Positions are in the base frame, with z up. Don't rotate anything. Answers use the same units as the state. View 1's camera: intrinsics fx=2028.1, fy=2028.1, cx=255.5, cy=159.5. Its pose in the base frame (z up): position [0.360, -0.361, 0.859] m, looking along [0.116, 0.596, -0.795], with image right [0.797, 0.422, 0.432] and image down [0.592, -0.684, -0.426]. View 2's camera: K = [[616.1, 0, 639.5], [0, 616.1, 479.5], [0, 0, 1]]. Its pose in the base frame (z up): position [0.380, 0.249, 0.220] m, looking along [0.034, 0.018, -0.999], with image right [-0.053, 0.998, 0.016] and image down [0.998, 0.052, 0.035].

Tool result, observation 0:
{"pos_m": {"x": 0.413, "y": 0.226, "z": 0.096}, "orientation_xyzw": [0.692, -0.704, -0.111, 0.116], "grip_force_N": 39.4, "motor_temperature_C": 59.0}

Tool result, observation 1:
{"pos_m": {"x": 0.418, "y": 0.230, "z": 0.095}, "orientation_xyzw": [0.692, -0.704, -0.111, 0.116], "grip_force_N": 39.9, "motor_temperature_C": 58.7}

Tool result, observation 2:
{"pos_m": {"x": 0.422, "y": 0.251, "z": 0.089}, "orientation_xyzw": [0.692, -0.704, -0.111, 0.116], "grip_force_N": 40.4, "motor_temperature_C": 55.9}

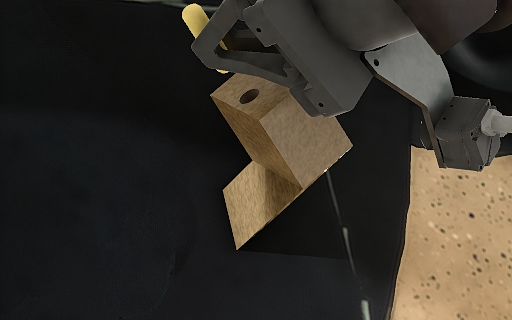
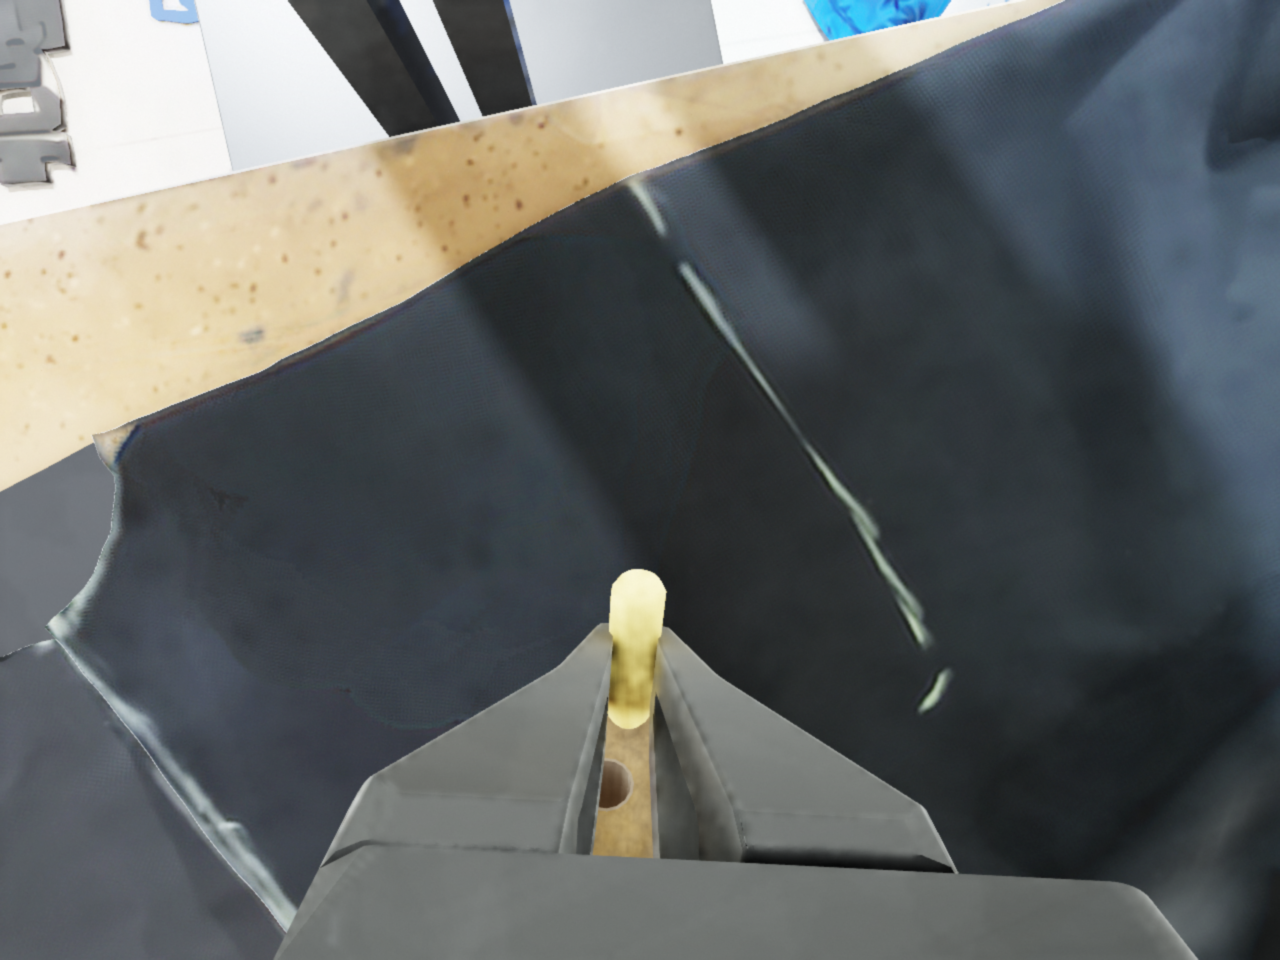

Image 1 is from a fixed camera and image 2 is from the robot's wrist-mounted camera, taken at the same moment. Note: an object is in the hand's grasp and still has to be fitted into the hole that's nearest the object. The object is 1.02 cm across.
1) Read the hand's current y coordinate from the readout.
0.251 m
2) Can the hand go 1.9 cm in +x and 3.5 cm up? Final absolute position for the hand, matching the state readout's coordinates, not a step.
{"x": 0.441, "y": 0.251, "z": 0.124}
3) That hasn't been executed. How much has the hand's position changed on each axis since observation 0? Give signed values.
{"x": 0.009, "y": 0.025, "z": -0.007}
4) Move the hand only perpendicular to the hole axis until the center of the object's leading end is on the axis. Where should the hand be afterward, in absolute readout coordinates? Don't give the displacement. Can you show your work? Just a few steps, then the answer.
Now at {"x": 0.422, "y": 0.251, "z": 0.089}
Move by {"x": 0.003, "y": -0.004, "z": 0.006}
x: 0.422 + 0.003 = 0.425
y: 0.251 - 0.004 = 0.247
z: 0.089 + 0.006 = 0.095
=> {"x": 0.425, "y": 0.247, "z": 0.095}
